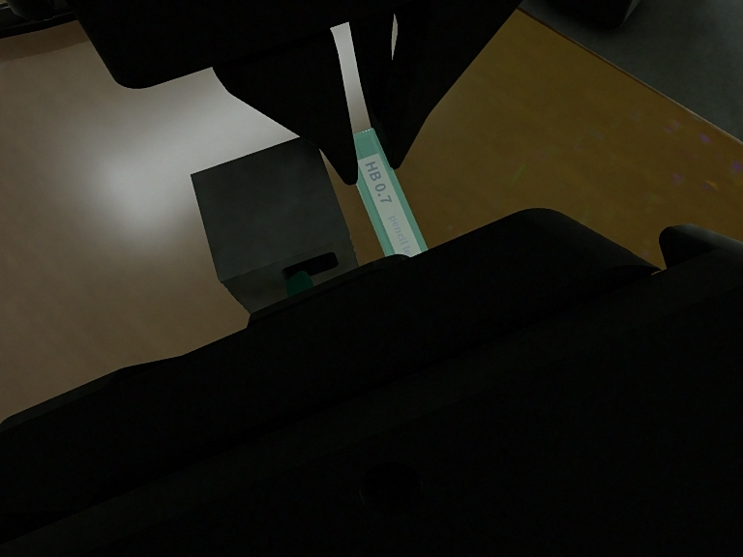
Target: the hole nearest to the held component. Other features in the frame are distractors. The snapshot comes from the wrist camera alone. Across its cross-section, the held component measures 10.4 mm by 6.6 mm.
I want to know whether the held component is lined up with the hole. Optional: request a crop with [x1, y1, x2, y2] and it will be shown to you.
[220, 180, 390, 350]
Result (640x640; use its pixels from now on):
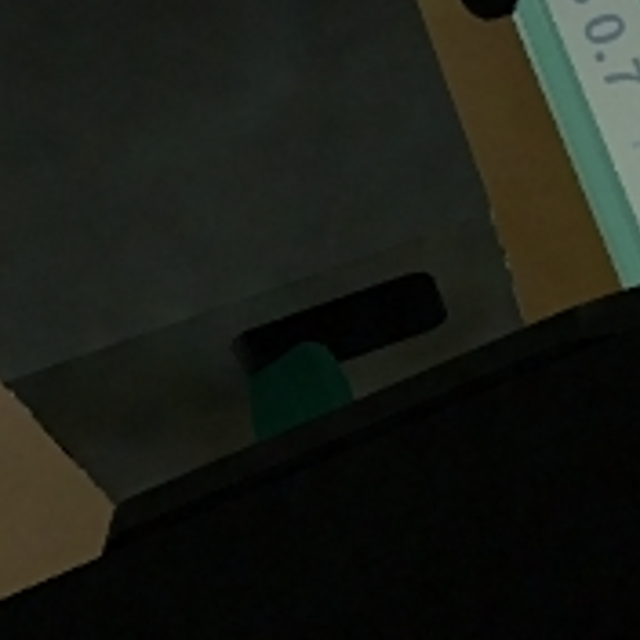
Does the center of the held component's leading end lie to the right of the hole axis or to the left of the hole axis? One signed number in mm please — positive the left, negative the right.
3.8
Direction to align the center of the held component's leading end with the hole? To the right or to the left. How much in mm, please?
3.8 mm right
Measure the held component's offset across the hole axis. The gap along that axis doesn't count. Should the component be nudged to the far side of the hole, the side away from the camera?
No
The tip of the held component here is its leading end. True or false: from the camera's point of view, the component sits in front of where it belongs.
False
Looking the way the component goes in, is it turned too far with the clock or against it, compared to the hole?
Against it
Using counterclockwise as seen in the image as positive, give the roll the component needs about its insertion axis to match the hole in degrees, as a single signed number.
-32
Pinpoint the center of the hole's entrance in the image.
(340, 330)
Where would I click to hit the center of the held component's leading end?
(287, 362)
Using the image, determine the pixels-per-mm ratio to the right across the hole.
16.3
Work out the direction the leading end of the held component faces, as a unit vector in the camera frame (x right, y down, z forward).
[-0.32, -0.87, 0.38]
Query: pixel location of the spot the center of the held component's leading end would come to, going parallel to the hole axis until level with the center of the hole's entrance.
(285, 358)
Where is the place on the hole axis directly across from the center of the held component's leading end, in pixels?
(342, 335)
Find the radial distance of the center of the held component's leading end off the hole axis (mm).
4.0
